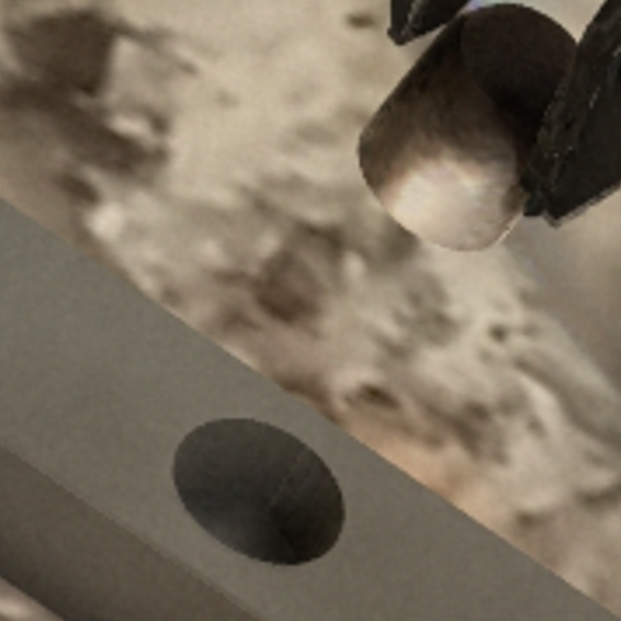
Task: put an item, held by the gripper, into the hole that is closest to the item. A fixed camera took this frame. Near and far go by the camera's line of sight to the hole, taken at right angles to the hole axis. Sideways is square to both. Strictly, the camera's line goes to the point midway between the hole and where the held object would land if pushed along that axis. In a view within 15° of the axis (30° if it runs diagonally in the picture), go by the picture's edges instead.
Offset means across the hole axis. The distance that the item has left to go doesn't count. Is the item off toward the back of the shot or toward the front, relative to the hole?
Toward the back

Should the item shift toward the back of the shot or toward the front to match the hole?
Toward the front

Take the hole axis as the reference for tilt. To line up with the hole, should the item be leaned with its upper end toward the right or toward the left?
Its upper end should be leaned toward the left.
